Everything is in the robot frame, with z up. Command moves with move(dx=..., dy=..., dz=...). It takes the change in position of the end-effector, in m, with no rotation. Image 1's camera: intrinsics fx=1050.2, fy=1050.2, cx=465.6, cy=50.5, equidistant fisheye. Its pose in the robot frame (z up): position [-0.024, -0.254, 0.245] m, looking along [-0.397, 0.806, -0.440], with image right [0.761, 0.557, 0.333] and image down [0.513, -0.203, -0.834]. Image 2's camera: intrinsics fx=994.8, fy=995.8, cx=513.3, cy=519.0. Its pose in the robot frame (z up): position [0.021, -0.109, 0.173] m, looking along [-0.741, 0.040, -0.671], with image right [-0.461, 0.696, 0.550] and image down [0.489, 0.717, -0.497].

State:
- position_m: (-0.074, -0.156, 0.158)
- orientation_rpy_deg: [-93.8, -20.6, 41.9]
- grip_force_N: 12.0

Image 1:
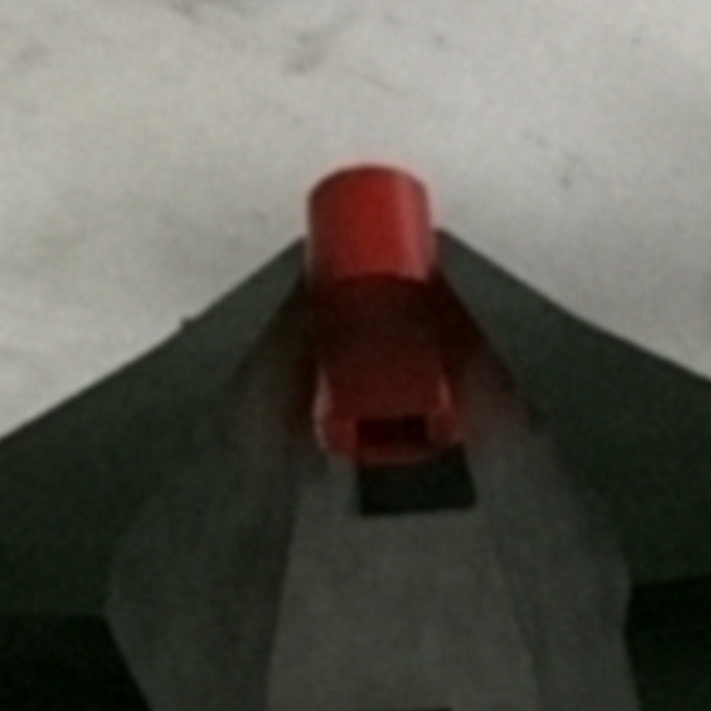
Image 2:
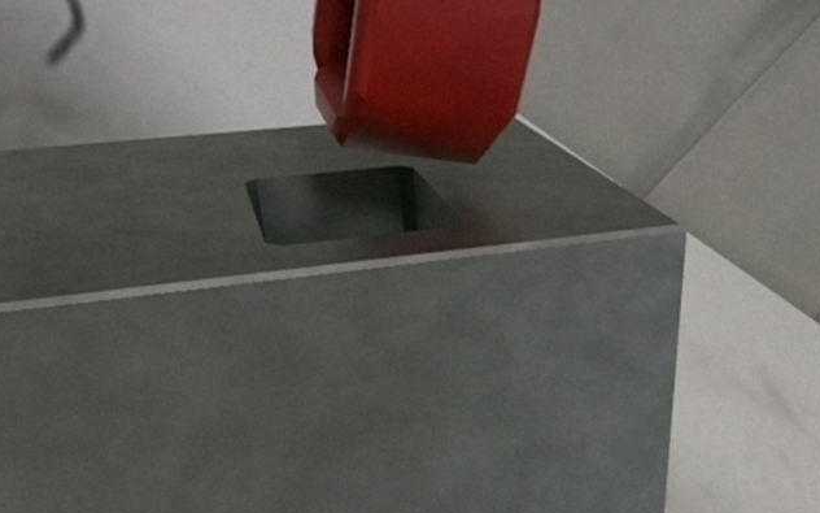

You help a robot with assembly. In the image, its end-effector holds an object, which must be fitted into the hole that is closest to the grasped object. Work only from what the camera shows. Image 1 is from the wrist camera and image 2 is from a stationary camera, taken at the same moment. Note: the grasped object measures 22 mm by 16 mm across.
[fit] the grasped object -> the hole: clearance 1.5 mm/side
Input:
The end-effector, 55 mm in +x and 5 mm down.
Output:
move(dx=0.055, dy=0.000, dz=-0.005)
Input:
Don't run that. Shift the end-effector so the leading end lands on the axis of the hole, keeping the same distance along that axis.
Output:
move(dx=0.004, dy=-0.003, dz=-0.003)
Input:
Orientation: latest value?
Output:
[-93.8, -20.6, 41.9]
